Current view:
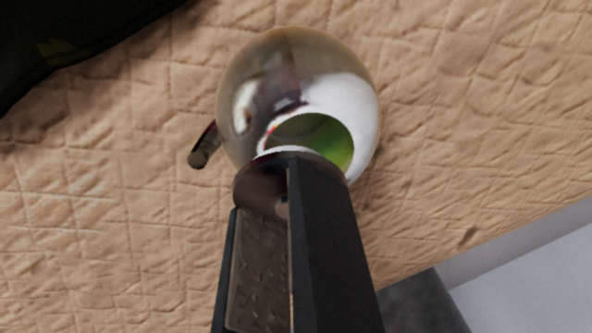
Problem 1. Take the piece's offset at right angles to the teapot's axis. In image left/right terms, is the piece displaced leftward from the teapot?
Yes
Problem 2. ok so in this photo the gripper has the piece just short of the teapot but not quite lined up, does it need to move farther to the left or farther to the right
farther to the right
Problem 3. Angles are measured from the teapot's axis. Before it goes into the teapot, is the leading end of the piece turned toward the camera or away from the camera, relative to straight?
toward
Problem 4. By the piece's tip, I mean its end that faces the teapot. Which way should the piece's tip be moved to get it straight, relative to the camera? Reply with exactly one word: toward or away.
away
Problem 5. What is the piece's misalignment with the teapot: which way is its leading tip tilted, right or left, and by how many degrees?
Right, 6.9 degrees
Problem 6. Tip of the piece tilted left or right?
Right
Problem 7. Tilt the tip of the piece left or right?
Left
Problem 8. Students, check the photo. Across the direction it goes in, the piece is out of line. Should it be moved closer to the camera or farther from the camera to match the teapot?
Closer
